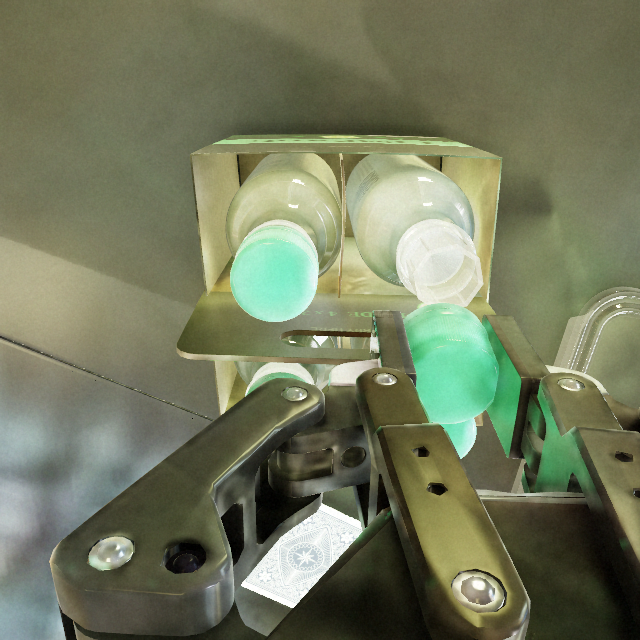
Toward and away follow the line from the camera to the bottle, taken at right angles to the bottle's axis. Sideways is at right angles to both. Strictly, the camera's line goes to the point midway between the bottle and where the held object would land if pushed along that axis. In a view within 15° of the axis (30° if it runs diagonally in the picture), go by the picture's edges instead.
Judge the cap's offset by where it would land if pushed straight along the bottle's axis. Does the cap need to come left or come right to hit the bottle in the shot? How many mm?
Right, 11 mm
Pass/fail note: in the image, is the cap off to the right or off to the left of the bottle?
Off to the left
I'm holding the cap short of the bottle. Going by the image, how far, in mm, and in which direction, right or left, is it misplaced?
11 mm, left
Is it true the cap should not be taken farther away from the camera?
Yes
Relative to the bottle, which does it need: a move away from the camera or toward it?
toward
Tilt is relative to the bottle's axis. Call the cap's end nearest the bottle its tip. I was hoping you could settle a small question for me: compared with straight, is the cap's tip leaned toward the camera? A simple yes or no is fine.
Yes
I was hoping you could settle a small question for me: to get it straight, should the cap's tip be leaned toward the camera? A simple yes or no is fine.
No
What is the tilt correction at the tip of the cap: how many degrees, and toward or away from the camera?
7° away from the camera
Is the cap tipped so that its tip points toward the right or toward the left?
Its tip points toward the right.
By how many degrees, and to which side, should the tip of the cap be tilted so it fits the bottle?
6° to the left
